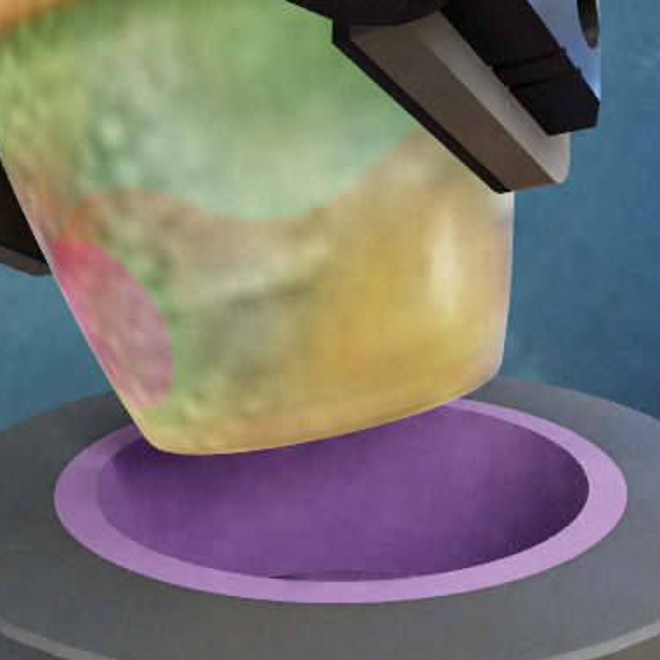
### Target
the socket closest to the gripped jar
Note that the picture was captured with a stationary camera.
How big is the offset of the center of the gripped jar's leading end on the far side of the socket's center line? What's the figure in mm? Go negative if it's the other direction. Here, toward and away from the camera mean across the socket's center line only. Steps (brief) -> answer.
Leading end at [326, 404], socket at [344, 472]
Gap along the axis ≈ 7.4 mm
Pushed straight in, it lands at [327, 459]
Its miss has a component of 12.4 px away from the camera
Scale that way ≈ 2.86 px/mm
Offset = 12.4 / 2.86 = 4.3 mm
Answer: 4.3

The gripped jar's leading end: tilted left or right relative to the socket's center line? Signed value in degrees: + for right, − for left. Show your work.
Leading end at [326, 404]
30 mm back along its center line: [271, 157]
If it were straight, that would be at [323, 154]
The difference has a component of 53.3 px left
At about 8.65 px/mm, that's 53.3 / 8.65 = 6.2 mm
Its back end leans asin(6.2 / 30) = 12° that way, so its leading end points right
Answer: 12

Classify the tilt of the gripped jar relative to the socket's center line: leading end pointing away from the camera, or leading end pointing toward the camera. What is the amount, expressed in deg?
toward, 8°
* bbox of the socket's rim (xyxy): [94, 398, 589, 580]
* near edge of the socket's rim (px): [347, 581]
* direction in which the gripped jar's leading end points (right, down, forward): [0.20, 0.94, 0.26]
